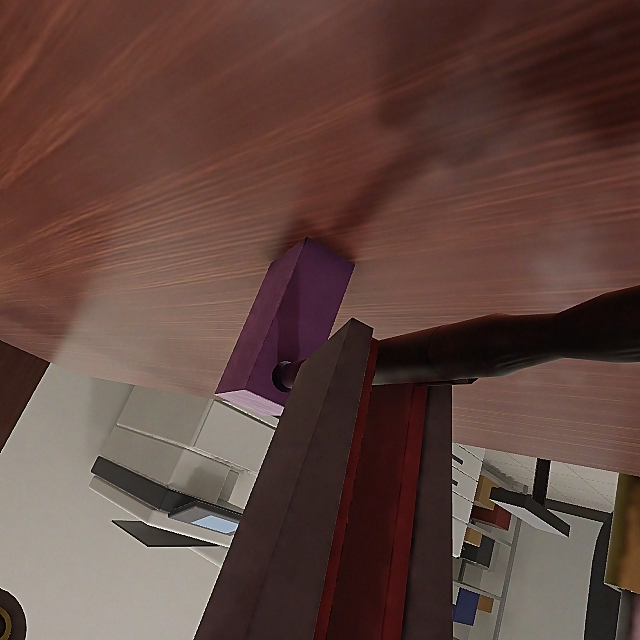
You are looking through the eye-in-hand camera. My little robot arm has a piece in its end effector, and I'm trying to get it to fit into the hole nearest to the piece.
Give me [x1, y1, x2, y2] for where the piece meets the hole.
[230, 330, 330, 430]
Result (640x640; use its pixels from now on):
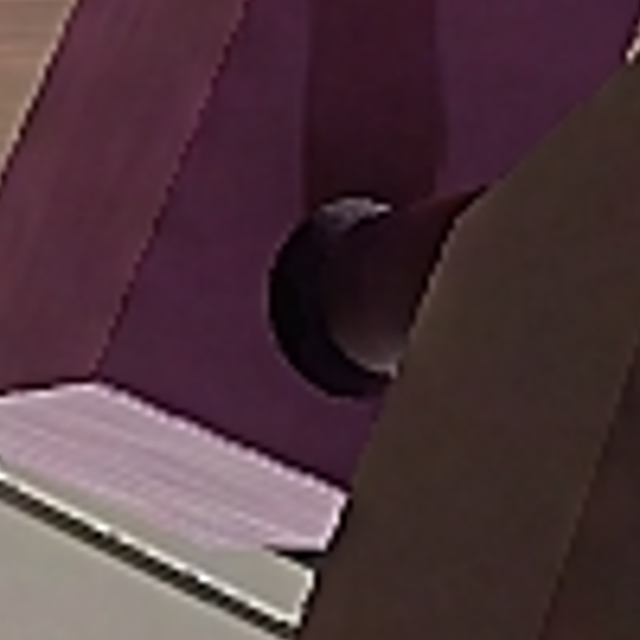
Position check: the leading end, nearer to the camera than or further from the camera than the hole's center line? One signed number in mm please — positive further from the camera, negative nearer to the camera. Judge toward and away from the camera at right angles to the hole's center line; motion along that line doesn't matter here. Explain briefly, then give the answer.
Leading end at (392, 292), hole at (360, 300)
Gap along the axis ≈ 3.5 mm
Pushed straight in, it lands at (365, 297)
Its miss has a component of 4.9 px further from the camera
Scale that way ≈ 18.15 px/mm
Offset = 4.9 / 18.15 = 0.3 mm
Answer: +0.3
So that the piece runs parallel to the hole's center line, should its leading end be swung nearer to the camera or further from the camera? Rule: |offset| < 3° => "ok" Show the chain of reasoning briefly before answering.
If it were straight, the piece would be seen about 24° from end-on
It's seen about 17° from end-on
Its back end leans 24 - 17 = 7° nearer to the camera, so its leading end points further from the camera
Answer: Nearer
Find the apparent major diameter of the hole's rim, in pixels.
200 px
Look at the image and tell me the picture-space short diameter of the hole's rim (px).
182 px
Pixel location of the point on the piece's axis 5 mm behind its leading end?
(422, 288)
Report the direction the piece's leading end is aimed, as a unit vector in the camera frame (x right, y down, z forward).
[-0.34, 0.15, 0.93]
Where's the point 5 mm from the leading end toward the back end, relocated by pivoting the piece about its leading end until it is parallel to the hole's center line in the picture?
(432, 285)
